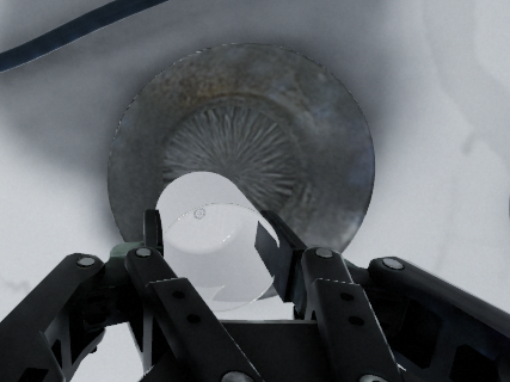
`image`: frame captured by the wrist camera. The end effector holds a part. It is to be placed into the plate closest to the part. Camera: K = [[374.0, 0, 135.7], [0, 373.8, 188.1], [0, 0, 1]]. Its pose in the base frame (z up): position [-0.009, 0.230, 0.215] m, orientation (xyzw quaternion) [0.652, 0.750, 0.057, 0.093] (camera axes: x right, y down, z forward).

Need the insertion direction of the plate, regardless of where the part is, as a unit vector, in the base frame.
[0.00, 0.00, -1.00]
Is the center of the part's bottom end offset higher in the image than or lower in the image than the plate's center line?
lower
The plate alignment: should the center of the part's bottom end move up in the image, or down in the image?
up
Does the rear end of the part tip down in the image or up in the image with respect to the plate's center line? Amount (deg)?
down, 6°
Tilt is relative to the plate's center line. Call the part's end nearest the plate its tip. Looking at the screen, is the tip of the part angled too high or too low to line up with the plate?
Too high
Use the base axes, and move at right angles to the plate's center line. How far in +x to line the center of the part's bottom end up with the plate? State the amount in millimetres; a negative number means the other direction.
-17.5
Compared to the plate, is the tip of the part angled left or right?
Left.
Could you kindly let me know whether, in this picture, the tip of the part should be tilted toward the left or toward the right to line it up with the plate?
The tip should be tilted toward the right.
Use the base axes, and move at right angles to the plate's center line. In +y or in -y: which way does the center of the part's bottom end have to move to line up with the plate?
+y
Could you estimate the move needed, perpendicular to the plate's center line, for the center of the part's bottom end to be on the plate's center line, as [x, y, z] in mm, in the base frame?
[-17.5, 16.8, 0.0]
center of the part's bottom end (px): (199, 212)
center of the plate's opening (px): (237, 181)
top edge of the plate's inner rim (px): (245, 45)
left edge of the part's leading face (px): (155, 212)
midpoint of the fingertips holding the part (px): (206, 228)
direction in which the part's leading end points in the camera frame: [0.01, -0.31, 0.95]
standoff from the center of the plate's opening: 5.1 mm
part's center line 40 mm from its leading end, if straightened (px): (209, 240)
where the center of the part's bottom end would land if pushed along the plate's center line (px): (198, 210)
